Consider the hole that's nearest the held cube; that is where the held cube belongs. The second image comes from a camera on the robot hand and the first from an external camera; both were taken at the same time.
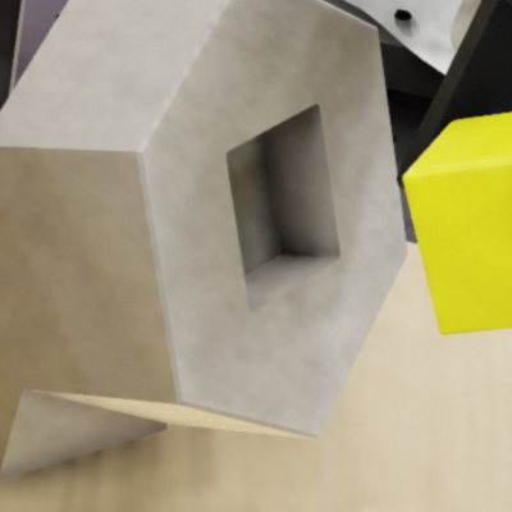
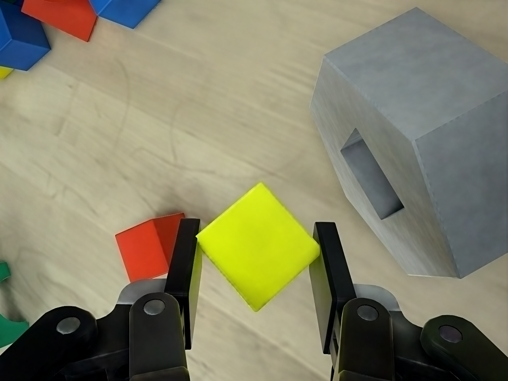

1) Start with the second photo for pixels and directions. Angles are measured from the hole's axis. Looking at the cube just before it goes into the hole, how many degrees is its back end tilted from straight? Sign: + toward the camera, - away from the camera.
+6°
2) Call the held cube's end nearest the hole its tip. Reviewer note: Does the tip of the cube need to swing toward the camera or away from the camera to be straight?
The tip needs to swing 6° toward the camera.
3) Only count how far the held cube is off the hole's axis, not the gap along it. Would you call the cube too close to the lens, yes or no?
No
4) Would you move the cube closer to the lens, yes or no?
Yes
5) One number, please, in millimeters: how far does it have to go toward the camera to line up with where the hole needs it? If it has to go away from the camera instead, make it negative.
+2.1 mm
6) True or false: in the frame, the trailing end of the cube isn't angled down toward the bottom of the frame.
False
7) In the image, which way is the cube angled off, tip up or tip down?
Tip up
